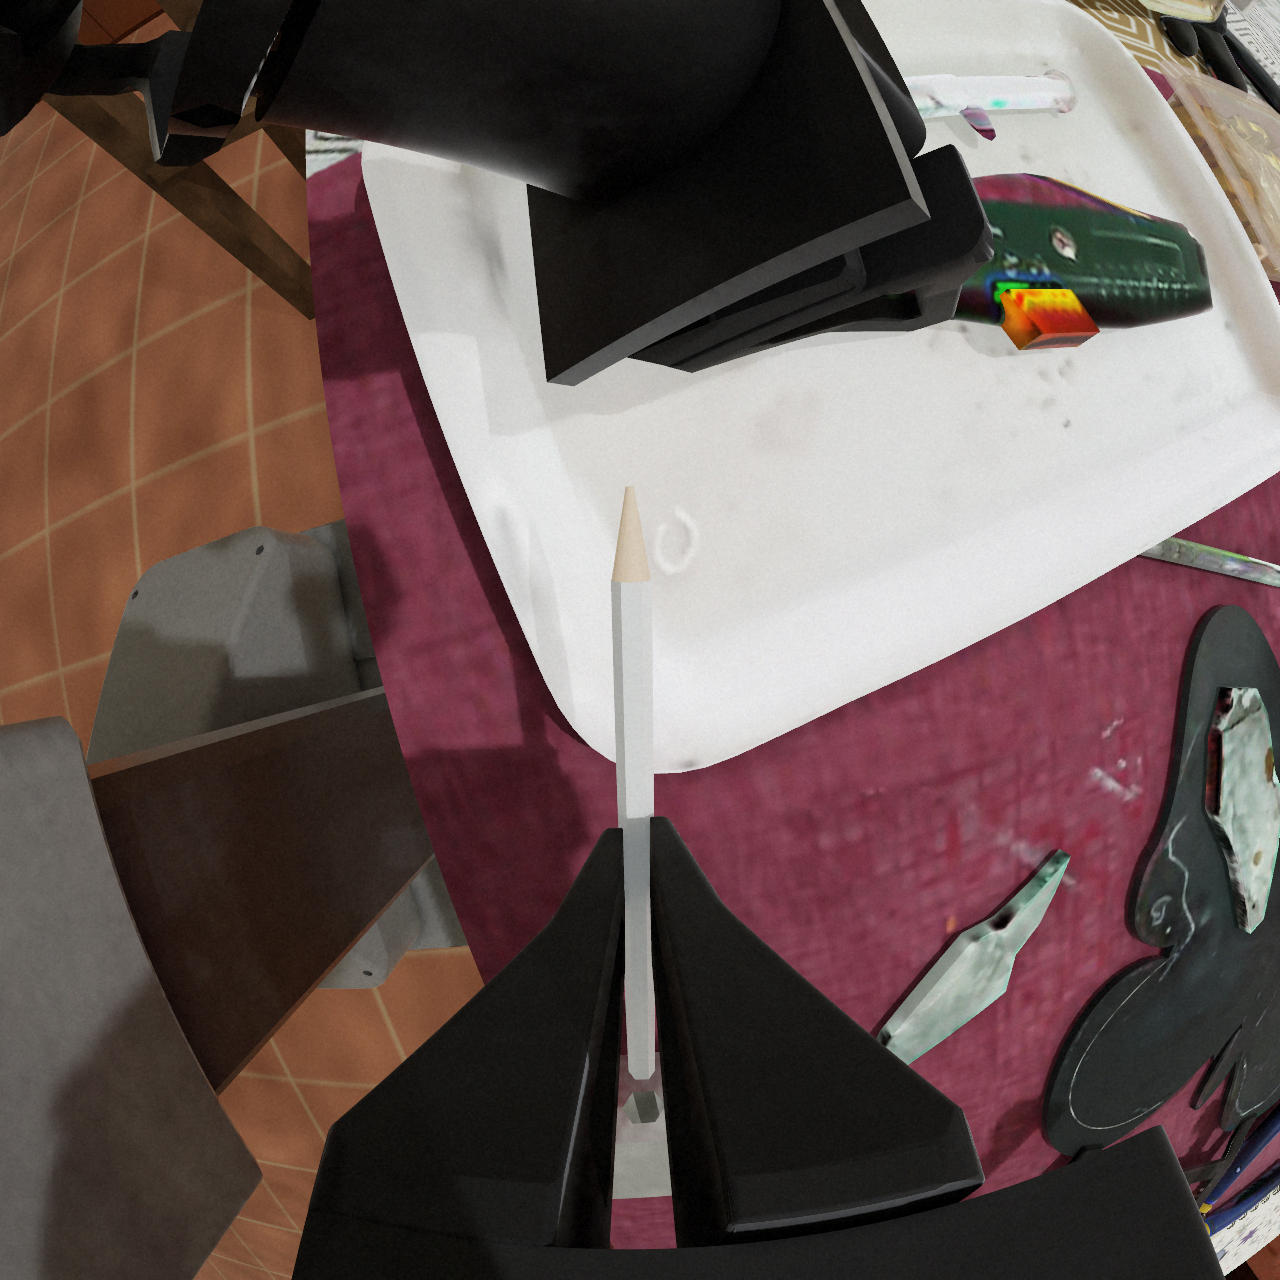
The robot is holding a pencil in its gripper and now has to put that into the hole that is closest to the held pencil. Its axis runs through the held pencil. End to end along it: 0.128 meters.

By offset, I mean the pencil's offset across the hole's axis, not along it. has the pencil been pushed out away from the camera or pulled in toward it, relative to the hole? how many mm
pushed out away from the camera, 6.7 mm

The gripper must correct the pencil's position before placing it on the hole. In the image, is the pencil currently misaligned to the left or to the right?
To the right

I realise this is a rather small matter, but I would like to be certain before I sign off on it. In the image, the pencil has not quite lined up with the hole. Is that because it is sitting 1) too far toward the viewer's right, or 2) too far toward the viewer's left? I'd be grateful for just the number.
1

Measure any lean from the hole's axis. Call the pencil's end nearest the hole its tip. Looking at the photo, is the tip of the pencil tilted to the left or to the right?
To the left.
